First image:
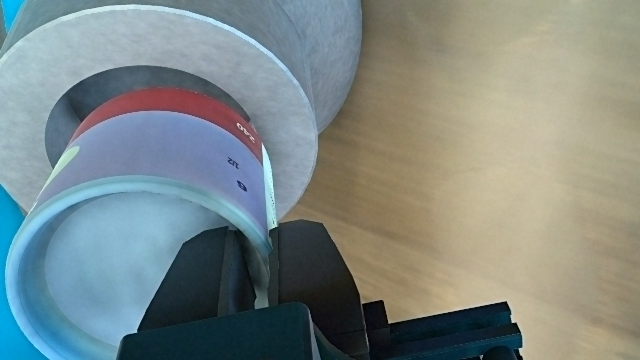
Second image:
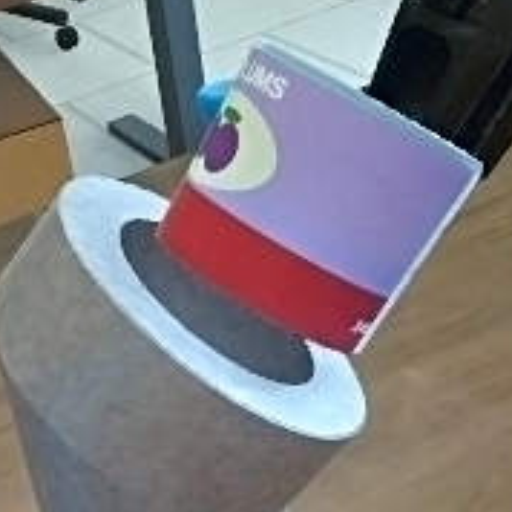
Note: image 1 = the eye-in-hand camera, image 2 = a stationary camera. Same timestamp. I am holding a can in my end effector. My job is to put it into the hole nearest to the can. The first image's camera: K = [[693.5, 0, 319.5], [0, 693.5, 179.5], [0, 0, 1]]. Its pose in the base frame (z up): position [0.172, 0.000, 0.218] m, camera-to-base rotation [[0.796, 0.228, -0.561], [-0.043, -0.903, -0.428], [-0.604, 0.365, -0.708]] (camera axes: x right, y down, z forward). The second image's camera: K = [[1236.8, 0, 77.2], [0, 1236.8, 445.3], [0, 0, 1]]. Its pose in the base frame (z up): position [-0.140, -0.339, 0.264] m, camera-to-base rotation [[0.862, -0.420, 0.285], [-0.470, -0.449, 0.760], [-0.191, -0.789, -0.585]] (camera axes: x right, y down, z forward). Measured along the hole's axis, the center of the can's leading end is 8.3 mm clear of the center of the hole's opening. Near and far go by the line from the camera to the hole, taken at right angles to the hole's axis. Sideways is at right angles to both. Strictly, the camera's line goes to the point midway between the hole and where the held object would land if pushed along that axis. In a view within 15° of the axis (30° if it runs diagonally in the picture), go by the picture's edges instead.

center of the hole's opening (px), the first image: (154, 152)
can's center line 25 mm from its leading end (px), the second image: (306, 209)
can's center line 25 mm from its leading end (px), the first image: (161, 226)
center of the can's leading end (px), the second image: (256, 292)
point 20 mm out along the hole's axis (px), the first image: (149, 197)
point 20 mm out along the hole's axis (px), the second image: (265, 243)
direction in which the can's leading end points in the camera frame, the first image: [-0.08, -0.51, 0.86]
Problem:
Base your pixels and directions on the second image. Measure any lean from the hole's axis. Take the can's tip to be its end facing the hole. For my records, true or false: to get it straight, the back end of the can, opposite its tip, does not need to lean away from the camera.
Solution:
True
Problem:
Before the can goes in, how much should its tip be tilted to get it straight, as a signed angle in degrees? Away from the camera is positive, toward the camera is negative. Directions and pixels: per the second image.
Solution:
+9.0°
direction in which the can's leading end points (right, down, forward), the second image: [-0.47, 0.82, 0.32]
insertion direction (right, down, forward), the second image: [-0.55, 0.68, 0.47]
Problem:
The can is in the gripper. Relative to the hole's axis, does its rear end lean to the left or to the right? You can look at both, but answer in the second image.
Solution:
left
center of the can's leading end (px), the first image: (170, 180)
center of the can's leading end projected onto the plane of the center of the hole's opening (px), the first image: (172, 162)
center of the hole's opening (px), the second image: (219, 299)
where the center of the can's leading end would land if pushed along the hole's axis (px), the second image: (237, 314)
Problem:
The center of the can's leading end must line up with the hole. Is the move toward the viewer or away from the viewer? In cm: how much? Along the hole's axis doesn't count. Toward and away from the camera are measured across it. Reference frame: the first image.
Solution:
0.33 cm toward
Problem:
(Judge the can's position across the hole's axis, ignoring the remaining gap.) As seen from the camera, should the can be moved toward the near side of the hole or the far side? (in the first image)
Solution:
near
